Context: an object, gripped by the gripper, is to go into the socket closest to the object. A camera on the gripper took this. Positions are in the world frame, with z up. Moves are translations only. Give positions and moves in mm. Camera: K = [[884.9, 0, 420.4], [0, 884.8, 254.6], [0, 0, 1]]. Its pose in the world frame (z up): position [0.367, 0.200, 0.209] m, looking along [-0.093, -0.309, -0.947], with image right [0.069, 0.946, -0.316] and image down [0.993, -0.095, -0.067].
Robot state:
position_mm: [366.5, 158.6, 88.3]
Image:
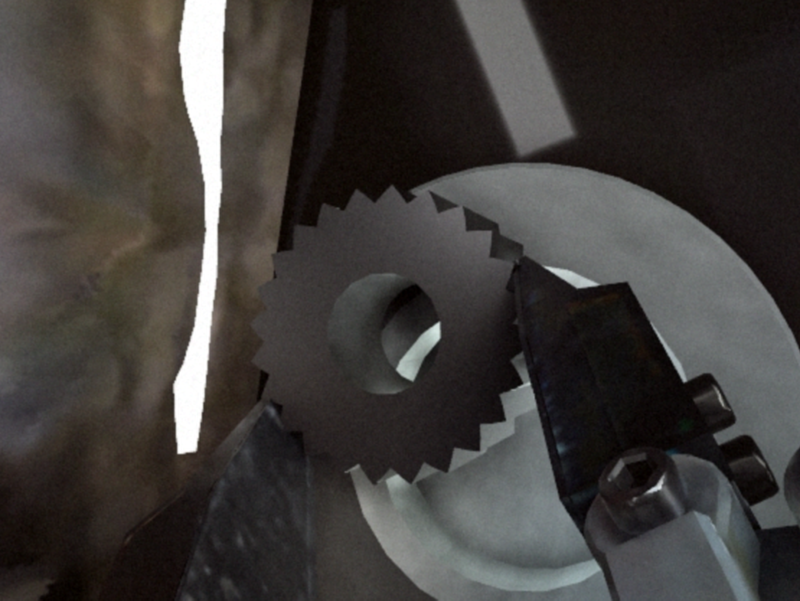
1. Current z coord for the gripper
88.3
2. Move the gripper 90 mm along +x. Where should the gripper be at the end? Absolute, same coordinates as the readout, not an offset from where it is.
[456.5, 158.6, 88.3]
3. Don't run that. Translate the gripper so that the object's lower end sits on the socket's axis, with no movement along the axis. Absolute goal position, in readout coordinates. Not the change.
[383.8, 169.9, 88.3]
